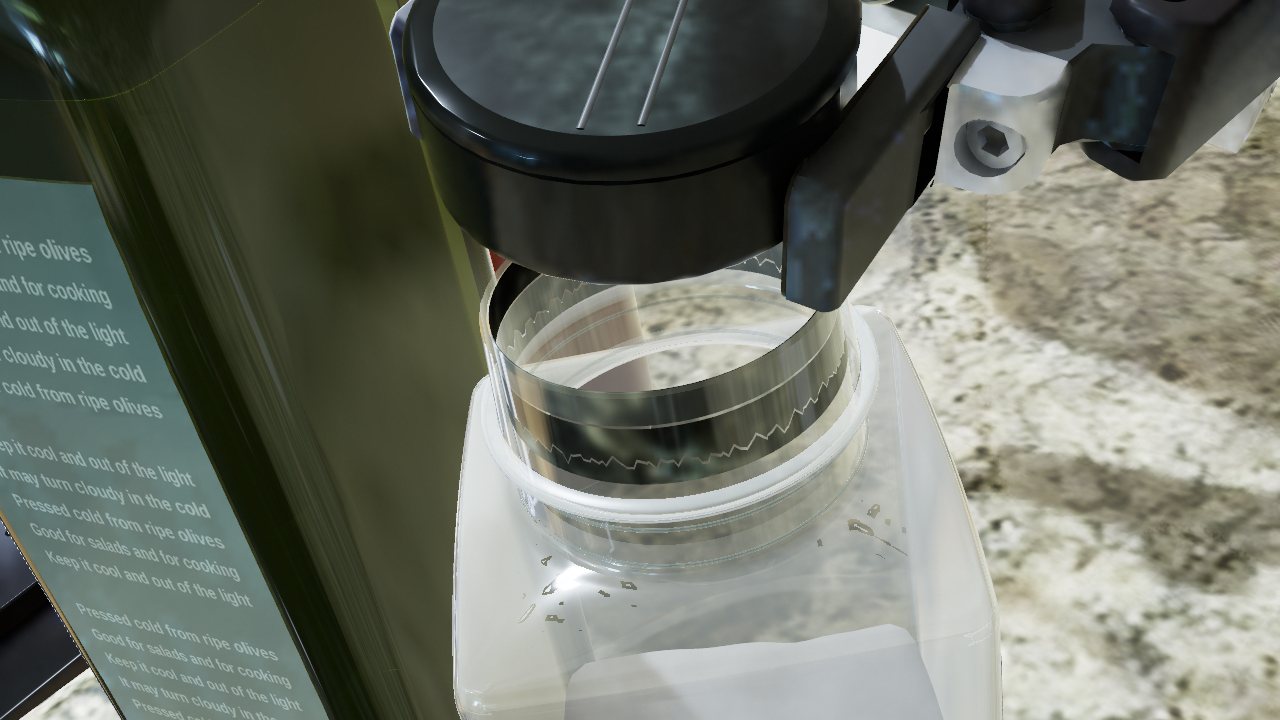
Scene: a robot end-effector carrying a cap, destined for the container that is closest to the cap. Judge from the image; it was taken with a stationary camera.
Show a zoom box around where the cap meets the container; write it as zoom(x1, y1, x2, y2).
zoom(280, 0, 920, 640)
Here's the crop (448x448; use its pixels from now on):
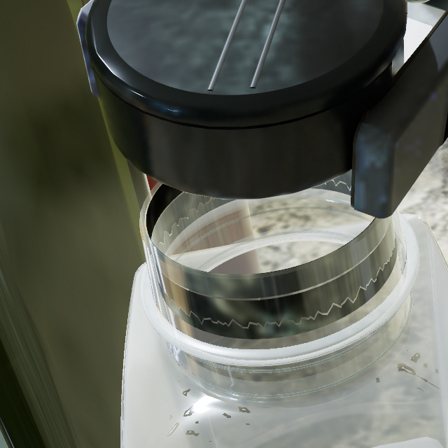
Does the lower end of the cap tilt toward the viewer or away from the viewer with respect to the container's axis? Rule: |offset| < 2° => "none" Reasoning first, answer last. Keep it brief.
If it were straight, the cap would be seen about 63° from end-on
It's seen about 50° from end-on
Its rear end leans 63 - 50 = 13° toward the viewer, so its lower end points away from the viewer
Answer: away
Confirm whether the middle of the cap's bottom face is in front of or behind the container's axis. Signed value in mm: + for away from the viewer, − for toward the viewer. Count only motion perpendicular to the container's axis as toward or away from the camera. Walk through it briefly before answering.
Lower end at (253, 94), container at (264, 195)
Gap along the axis ≈ 17.4 mm
Pushed straight on, it lands at (267, 173)
Its miss has a component of 21.6 px away from the viewer
Scale that way ≈ 2.82 px/mm
Offset = 21.6 / 2.82 = 7.7 mm
Answer: 7.7
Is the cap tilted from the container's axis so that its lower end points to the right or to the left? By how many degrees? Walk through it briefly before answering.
Lower end at (253, 94)
10 mm back along its center line: (248, 50)
If it were straight, that would be at (244, 44)
The difference has a component of 3.2 px to the right
At about 5.64 px/mm, that's 3.2 / 5.64 = 0.6 mm
Its rear end leans asin(0.6 / 10) = 3° that way, so its lower end points to the left
Answer: left, 3°
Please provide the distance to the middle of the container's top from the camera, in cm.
18.1 cm
